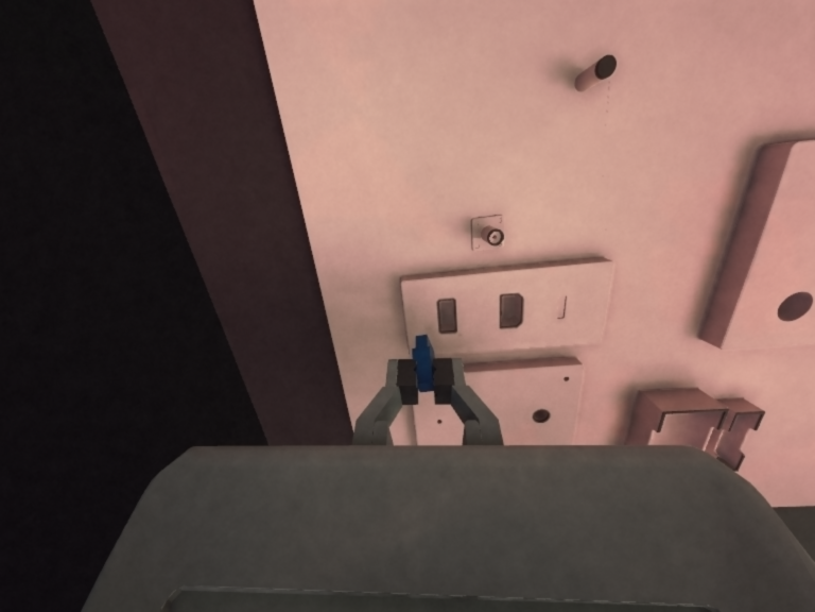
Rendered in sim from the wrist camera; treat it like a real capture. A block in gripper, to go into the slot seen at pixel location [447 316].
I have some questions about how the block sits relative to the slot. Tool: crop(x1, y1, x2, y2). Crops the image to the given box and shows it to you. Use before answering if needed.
crop(360, 280, 490, 410)
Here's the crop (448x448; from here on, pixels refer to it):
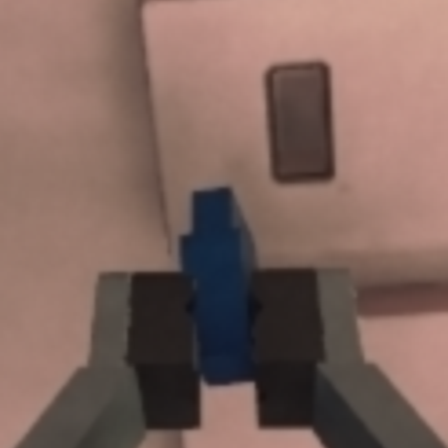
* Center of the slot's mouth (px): x=301, y=124
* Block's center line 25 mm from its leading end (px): x=229, y=365
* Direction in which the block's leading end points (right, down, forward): [0.02, -0.75, 0.66]
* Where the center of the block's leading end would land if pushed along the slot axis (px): x=222, y=176
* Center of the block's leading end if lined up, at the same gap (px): x=310, y=163
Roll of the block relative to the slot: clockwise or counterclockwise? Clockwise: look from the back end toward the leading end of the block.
Counterclockwise
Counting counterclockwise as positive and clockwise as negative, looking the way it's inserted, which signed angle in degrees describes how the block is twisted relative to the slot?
10.0°
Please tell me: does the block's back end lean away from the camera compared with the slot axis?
Yes
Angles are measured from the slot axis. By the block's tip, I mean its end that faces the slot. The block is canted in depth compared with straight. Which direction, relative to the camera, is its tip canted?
Toward the camera
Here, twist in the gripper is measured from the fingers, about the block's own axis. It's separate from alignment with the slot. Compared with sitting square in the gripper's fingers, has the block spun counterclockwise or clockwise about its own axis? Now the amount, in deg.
Counterclockwise, 12.3°
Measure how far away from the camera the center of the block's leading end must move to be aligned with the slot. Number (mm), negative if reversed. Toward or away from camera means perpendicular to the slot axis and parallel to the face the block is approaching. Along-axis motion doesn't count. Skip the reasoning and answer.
-8.0
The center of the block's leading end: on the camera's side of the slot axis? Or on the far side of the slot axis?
Far side
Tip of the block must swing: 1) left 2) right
1
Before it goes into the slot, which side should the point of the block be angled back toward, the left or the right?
It should be angled back toward the left.
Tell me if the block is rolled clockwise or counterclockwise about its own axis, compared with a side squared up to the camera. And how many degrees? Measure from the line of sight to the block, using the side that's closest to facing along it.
Counterclockwise, 13.4°
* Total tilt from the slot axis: 26.6°
